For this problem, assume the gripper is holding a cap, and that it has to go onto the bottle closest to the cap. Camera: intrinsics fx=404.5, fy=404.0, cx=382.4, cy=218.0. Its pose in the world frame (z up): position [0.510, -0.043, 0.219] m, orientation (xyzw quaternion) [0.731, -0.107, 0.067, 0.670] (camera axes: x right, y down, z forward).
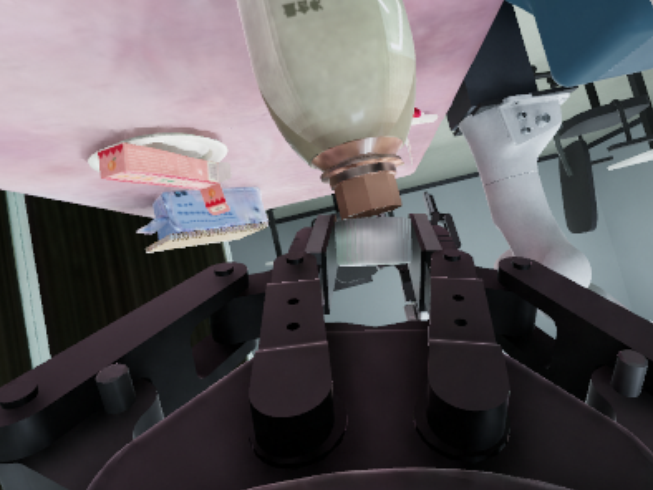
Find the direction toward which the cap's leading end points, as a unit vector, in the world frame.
[0.20, -0.02, -0.98]

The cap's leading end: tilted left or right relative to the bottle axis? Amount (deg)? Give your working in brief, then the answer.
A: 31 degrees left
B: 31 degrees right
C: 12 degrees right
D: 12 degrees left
Leading end at [373, 221]
10 mm back along its center line: [374, 247]
If it were straight, that would be at [379, 246]
The difference has a component of 5.3 px left
At about 2.66 px/mm, that's 5.3 / 2.66 = 2.0 mm
Its tail end leans asin(2.0 / 10) = 12° that way, so its leading end points right
=> C

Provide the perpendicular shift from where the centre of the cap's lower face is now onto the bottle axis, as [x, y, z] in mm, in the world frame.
[0.4, 0.3, 0.0]

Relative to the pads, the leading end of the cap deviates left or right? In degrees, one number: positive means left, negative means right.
+1

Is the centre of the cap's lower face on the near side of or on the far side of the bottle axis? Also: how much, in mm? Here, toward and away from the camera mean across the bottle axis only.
Hard to tell from this view: probably between 18.0 mm to the near side and 6.0 mm to the far side. A closer look or another angle would help.
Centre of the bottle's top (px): [372, 213]
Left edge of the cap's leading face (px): [335, 222]
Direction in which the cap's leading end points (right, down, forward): [-0.04, -0.99, 0.10]
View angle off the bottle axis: 84 degrees
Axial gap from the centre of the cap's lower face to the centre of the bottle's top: 3.0 mm
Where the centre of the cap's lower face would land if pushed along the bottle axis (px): [371, 213]
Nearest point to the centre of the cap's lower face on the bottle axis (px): [374, 220]
